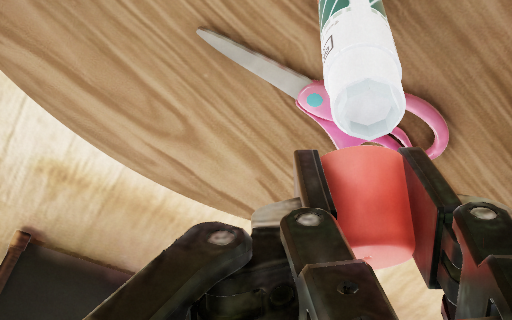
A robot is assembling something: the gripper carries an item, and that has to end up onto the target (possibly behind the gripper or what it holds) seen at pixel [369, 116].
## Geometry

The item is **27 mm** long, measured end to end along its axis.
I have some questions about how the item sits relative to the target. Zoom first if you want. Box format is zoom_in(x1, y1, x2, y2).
zoom_in(200, 0, 490, 290)
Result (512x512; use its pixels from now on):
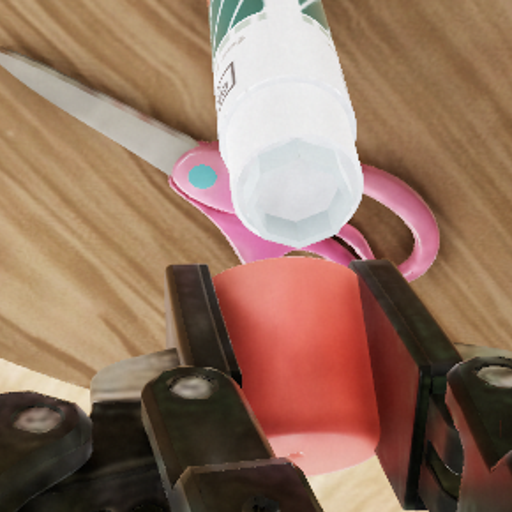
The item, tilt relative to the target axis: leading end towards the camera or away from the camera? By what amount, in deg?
towards, 26.4°
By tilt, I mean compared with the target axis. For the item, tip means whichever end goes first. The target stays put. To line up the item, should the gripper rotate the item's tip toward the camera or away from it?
Rotate the tip 26.4° away from the camera.
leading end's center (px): (276, 295)
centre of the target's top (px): (299, 204)
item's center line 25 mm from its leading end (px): (295, 446)
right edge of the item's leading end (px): (361, 283)
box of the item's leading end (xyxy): [192, 256, 360, 329]
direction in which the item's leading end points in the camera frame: [-0.04, -0.89, 0.45]
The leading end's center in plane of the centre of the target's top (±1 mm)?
no
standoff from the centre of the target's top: 25 mm
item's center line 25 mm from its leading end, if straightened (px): (290, 405)
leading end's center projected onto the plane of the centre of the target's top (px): (264, 207)
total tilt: 26.4°
